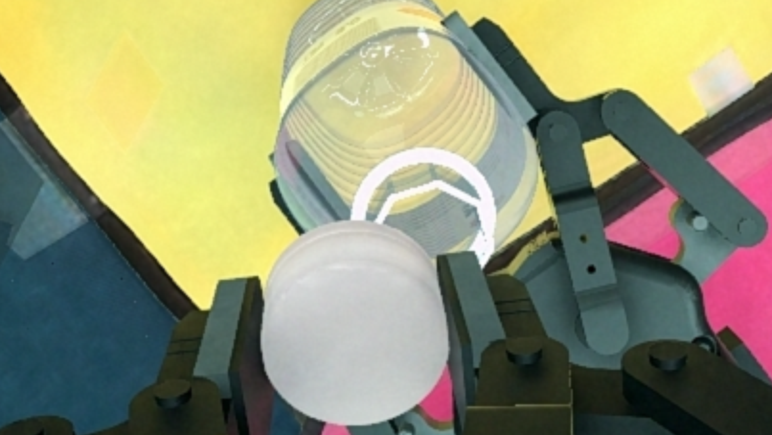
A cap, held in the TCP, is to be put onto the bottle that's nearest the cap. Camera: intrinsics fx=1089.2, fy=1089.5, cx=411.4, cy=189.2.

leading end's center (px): (353, 300)
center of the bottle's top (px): (431, 242)
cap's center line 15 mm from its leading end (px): (355, 343)
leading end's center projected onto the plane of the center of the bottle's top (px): (347, 248)
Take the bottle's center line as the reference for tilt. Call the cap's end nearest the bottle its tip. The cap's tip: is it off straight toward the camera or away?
Toward, by 4.8°.
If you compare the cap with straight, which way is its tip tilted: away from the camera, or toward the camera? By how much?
Toward the camera, 4.8 degrees
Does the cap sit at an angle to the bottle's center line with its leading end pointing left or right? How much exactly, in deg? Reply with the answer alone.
right, 2.2°
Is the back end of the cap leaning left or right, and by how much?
Left, 2.2°
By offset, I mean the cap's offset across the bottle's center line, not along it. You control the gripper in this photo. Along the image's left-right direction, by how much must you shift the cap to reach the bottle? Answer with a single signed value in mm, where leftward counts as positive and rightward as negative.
-17 mm
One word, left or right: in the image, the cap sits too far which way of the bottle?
left
